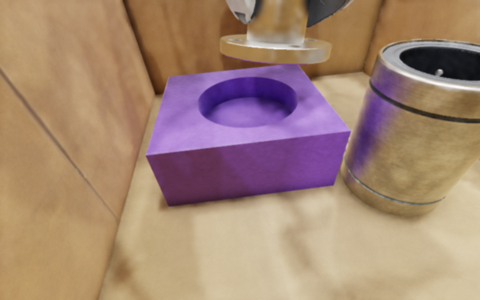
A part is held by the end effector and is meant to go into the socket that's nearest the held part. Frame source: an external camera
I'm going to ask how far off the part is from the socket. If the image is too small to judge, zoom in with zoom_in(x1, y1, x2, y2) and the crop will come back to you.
zoom_in(150, 0, 420, 270)
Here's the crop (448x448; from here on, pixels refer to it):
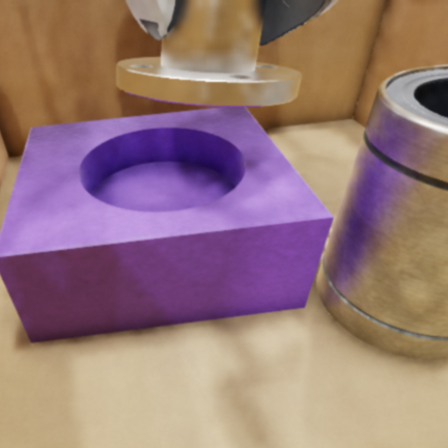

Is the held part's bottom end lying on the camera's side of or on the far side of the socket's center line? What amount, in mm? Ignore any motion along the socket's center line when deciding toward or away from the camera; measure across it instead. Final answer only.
camera's side, 0.2 mm

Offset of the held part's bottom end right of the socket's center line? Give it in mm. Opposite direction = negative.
+14.7

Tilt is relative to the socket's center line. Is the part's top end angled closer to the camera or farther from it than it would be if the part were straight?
It's angled farther from the camera.

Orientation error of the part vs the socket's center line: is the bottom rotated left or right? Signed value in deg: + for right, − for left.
-5

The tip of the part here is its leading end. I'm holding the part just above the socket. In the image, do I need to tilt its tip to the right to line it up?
Yes
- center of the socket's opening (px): (161, 163)
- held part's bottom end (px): (205, 88)
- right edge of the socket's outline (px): (245, 161)
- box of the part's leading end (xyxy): [117, 75, 297, 107]
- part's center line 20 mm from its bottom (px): (213, 12)
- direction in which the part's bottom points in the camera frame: [-0.04, 0.85, 0.53]
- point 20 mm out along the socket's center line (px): (158, 108)
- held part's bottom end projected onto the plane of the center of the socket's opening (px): (202, 162)
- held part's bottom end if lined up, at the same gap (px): (157, 89)
